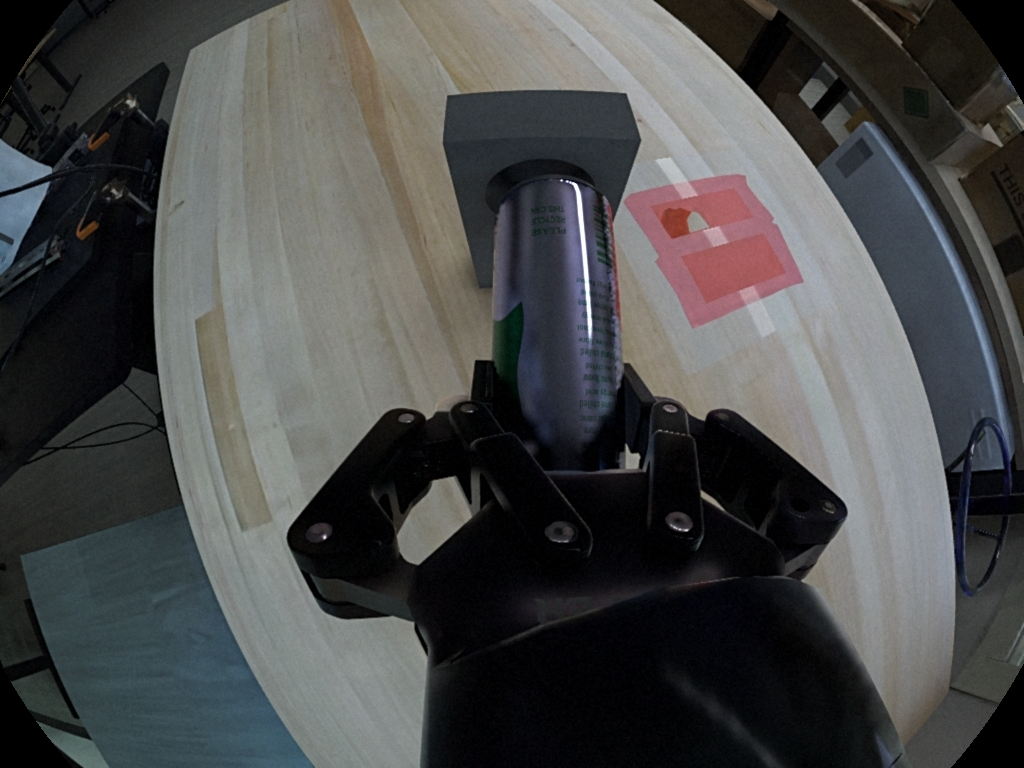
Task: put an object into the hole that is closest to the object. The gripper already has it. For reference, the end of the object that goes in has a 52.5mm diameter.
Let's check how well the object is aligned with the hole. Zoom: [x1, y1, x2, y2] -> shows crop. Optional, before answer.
[280, 70, 820, 610]
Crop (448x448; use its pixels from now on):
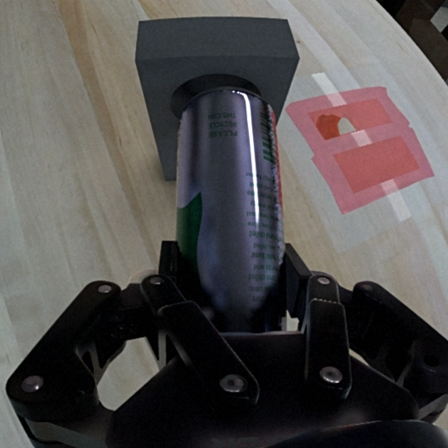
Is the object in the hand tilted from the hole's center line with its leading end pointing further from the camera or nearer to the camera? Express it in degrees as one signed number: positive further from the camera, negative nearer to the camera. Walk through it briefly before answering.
Leading end at [226, 110]
50 mm back along its center line: [229, 192]
If it were straight, that would be at [233, 191]
The difference has a component of 0.4 px further from the camera
At about 0.76 px/mm, that's 0.4 / 0.76 = 0.5 mm
Its tail end leans asin(0.5 / 50) = 1° that way, so its leading end points nearer to the camera
Answer: -1
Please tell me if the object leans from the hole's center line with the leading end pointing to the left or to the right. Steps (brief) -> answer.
Leading end at [226, 110]
50 mm back along its center line: [229, 192]
If it were straight, that would be at [233, 191]
The difference has a component of 4.6 px to the left
At about 2.01 px/mm, that's 4.6 / 2.01 = 2.3 mm
Its tail end leans asin(2.3 / 50) = 3° that way, so its leading end points to the right
Answer: right
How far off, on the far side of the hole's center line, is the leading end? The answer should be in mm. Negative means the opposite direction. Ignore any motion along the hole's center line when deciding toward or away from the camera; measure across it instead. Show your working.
Leading end at [226, 110], hole at [216, 104]
Gap along the axis ≈ 10.5 mm
Pushed straight in, it lands at [224, 96]
Its miss has a component of 7.3 px nearer to the camera
Scale that way ≈ 1.03 px/mm
Offset = 7.3 / 1.03 = 7.1 mm
Answer: -7.1
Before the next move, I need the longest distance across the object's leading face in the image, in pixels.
81 px
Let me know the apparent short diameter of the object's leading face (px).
46 px
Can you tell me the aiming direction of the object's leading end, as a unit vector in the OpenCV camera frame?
[0.01, -0.99, 0.17]
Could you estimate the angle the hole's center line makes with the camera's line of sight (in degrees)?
53°
